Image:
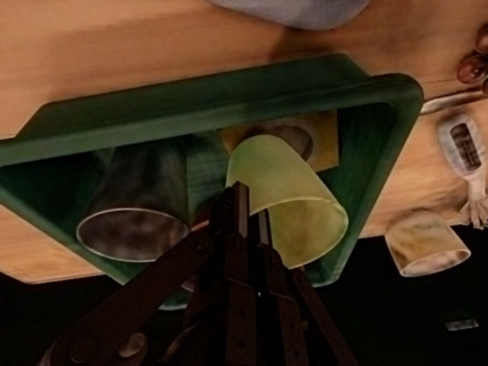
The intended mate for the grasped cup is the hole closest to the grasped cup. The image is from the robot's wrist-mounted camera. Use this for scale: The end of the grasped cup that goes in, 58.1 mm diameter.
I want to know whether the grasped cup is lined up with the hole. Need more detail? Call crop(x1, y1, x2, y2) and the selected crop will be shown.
crop(150, 90, 380, 320)
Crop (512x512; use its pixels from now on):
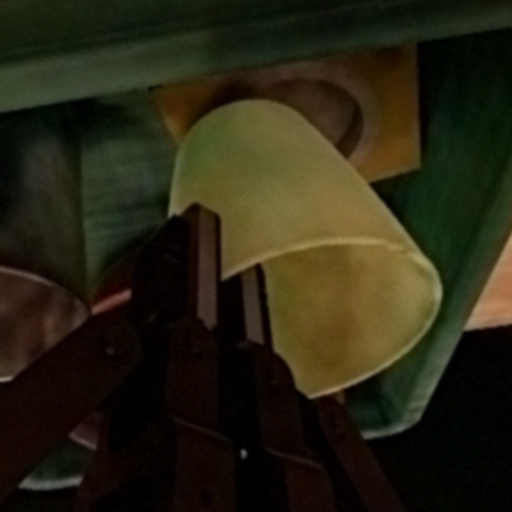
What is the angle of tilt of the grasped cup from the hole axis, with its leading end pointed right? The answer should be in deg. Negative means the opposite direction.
-4
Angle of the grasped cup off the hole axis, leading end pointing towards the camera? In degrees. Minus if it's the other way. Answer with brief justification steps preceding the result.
Leading end at (244, 155)
50 mm back along its center line: (276, 251)
If it were straight, that would be at (268, 261)
The difference has a component of 7.0 px closer to the camera
At about 1.73 px/mm, that's 7.0 / 1.73 = 4.0 mm
Its back end leans asin(4.0 / 50) = 5° that way, so its leading end points farther from the camera
=> -5
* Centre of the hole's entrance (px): (288, 140)
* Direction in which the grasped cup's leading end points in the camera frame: [-0.16, -0.68, 0.71]
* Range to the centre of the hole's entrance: 22.3 cm
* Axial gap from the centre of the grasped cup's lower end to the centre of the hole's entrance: 4.7 mm
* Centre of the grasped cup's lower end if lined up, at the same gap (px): (291, 148)
